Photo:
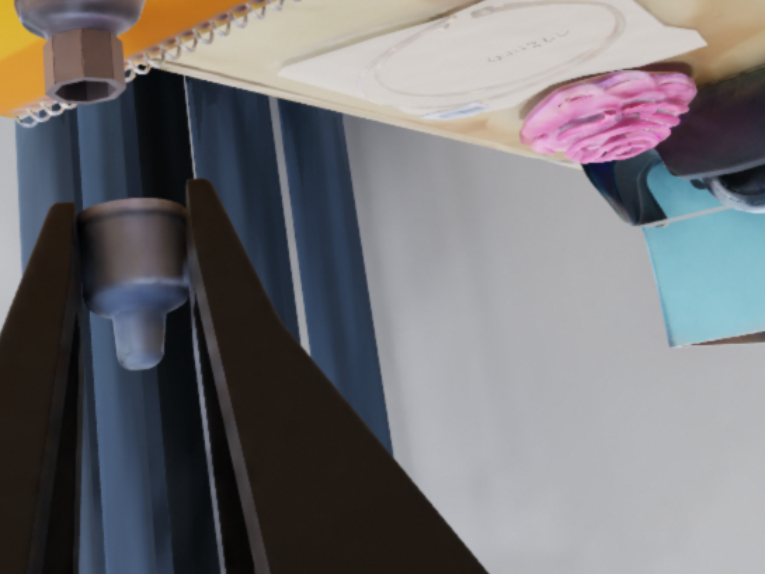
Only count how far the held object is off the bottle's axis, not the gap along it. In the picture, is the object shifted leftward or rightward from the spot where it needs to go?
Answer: It's shifted rightward.

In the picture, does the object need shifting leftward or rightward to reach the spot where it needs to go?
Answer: It needs shifting leftward.

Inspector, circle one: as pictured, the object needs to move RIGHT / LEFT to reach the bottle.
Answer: Left

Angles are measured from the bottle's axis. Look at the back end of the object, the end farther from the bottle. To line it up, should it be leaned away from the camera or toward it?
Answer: Away

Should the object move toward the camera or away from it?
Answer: away
